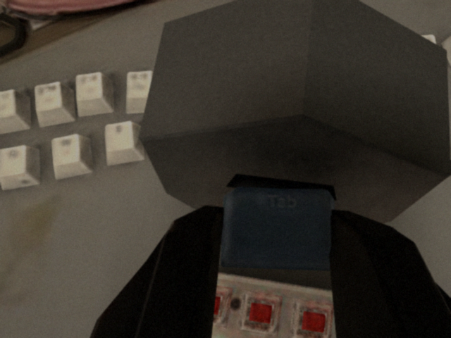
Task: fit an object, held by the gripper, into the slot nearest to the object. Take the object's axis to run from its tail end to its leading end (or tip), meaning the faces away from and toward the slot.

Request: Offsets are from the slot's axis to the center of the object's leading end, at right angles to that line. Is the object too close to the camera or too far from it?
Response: Too close
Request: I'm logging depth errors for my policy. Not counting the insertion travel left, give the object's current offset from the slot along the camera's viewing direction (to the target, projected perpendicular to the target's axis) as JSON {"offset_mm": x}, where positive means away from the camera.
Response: {"offset_mm": -6.5}
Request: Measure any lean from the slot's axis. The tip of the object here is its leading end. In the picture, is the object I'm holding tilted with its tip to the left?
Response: Yes
